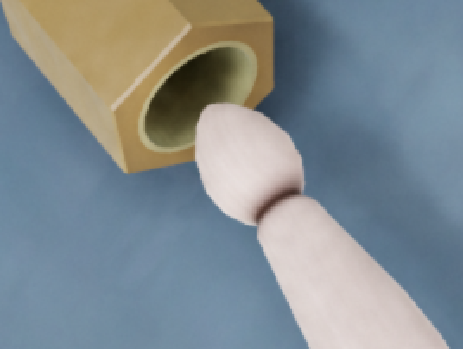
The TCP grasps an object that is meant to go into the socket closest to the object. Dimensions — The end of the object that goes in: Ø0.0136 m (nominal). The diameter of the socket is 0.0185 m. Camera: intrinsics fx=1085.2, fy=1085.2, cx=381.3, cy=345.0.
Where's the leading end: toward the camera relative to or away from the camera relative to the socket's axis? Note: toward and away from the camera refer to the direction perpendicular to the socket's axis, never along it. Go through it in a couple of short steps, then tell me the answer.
Leading end at [208, 108], socket at [199, 98]
Gap along the axis ≈ 3.1 mm
Pushed straight in, it lands at [196, 93]
Its miss has a component of 5.9 px toward the camera
Scale that way ≈ 3.79 px/mm
Offset = 5.9 / 3.79 = 1.6 mm
Final answer: Toward
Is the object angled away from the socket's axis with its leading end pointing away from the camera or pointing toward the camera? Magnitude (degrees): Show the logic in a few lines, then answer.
Leading end at [208, 108]
30 mm back along its center line: [322, 267]
If it were straight, that would be at [341, 260]
The difference has a component of 5.8 px toward the camera
At about 2.63 px/mm, that's 5.8 / 2.63 = 2.2 mm
Its tail end leans asin(2.2 / 30) = 4° that way, so its leading end points away from the camera
Final answer: Away, 4°
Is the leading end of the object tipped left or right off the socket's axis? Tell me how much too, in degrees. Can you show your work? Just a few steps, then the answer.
Leading end at [208, 108]
30 mm back along its center line: [322, 267]
If it were straight, that would be at [341, 260]
The difference has a component of 18.0 px left
At about 7.57 px/mm, that's 18.0 / 7.57 = 2.4 mm
Its tail end leans asin(2.4 / 30) = 5° that way, so its leading end points right
Final answer: Right, 5°
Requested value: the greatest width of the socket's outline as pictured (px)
130 px
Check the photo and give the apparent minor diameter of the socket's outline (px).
70 px
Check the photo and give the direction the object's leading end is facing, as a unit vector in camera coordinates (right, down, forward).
[-0.55, -0.77, 0.33]
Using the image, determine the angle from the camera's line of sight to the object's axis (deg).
56°
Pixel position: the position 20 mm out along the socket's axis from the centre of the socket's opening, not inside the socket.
[284, 196]
